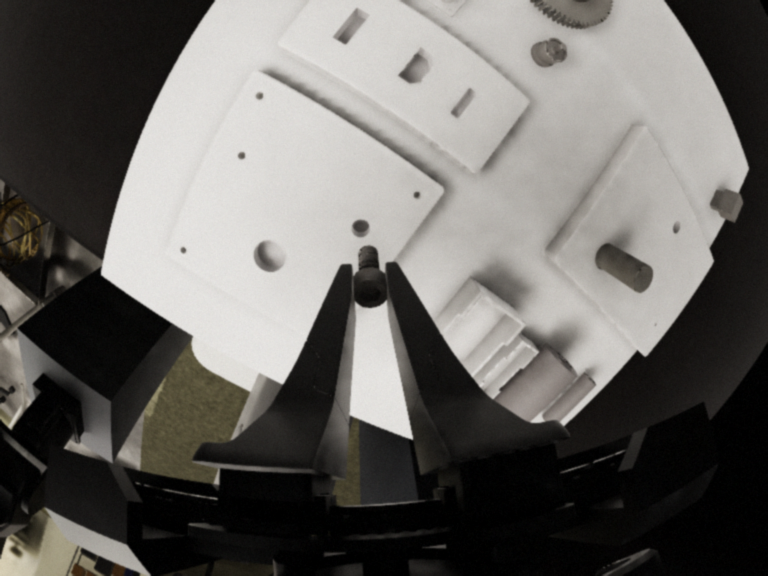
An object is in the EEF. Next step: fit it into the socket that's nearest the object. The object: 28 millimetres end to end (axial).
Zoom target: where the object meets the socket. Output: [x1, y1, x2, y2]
[320, 210, 420, 310]
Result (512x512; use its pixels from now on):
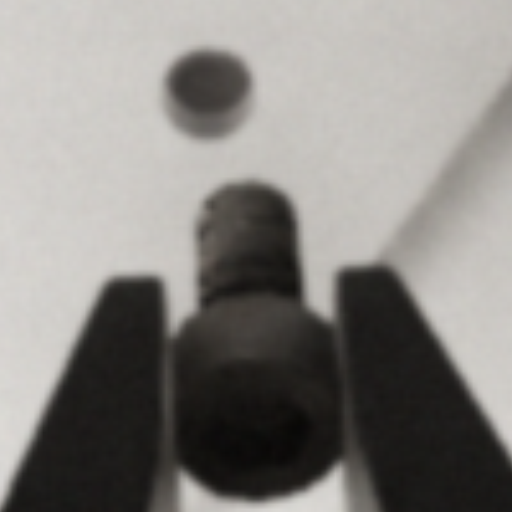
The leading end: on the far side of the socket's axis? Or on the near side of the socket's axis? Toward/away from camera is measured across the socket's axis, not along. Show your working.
Leading end at (246, 220), socket at (209, 94)
Gap along the axis ≈ 26.7 mm
Pushed straight in, it lands at (239, 131)
Its miss has a component of 37.9 px to the far side
Scale that way ≈ 10.01 px/mm
Offset = 37.9 / 10.01 = 3.8 mm
So: Far side
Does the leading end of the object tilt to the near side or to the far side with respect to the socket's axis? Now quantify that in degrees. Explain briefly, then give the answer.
Leading end at (246, 220)
20 mm back along its center line: (254, 362)
If it were straight, that would be at (252, 311)
The difference has a component of 53.6 px to the far side
At about 12.96 px/mm, that's 53.6 / 12.96 = 4.1 mm
Its back end leans asin(4.1 / 20) = 12° that way, so its leading end points to the near side
So: Near side, 12 degrees
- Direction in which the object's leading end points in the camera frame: [-0.07, -0.60, 0.80]
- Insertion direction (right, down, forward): [-0.07, -0.42, 0.91]
